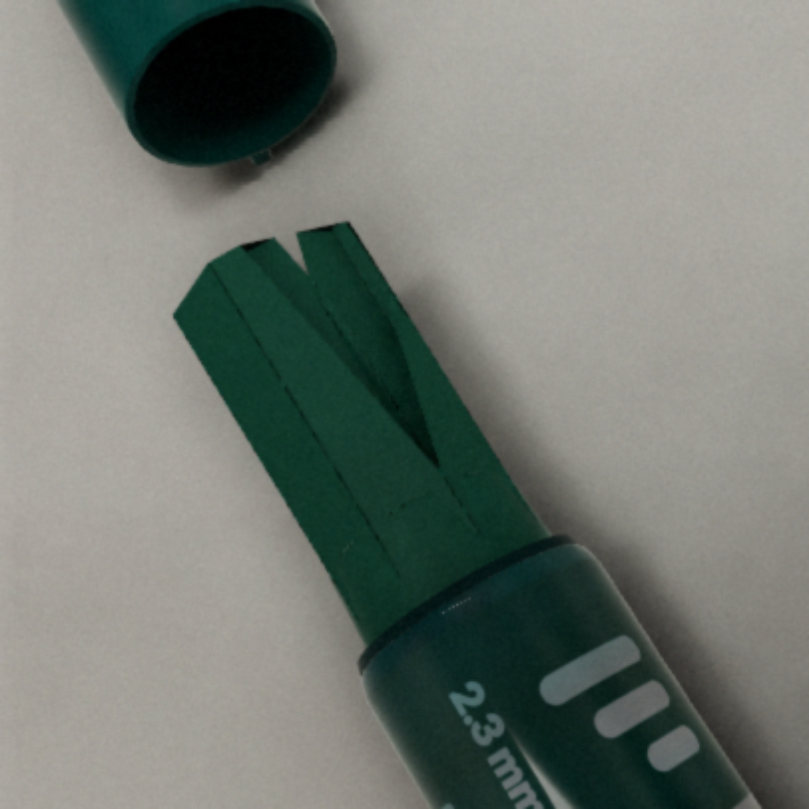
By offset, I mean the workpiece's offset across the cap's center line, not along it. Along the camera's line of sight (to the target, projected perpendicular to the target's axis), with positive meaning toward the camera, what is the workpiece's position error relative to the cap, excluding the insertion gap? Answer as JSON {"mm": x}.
{"mm": 2.9}
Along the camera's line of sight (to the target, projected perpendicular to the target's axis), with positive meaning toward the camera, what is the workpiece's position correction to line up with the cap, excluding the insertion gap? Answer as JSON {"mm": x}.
{"mm": -2.9}
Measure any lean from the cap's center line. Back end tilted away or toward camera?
away
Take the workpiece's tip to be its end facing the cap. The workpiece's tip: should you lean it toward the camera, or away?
away
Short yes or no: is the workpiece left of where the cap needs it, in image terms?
Yes
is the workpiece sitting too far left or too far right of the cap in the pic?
too far left
